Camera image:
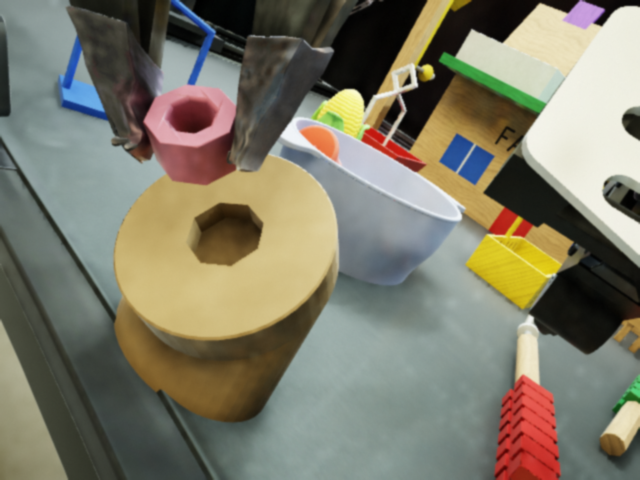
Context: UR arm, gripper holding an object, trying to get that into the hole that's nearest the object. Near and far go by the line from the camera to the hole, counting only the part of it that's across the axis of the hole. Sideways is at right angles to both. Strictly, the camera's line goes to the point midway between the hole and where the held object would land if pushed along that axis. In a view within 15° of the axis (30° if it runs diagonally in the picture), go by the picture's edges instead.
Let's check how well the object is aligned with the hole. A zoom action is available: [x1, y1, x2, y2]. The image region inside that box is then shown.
[120, 90, 340, 310]
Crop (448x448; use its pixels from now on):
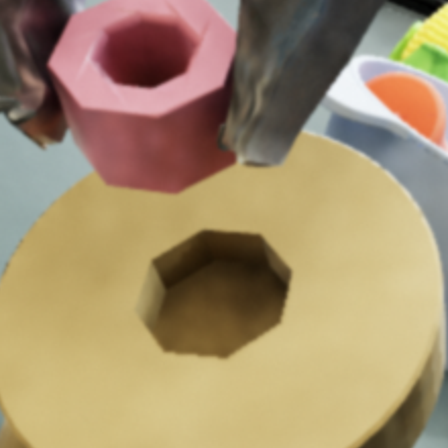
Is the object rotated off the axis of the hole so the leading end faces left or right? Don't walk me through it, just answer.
left
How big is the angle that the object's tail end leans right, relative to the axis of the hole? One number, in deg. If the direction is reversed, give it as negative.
5
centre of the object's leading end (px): (164, 129)
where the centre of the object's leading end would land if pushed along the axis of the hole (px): (210, 247)
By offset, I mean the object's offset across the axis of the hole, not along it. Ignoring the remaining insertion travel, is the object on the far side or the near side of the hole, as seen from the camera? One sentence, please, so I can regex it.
It is on the far side.
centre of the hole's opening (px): (213, 291)
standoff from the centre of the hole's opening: 24 mm
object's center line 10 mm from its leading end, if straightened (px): (141, 69)
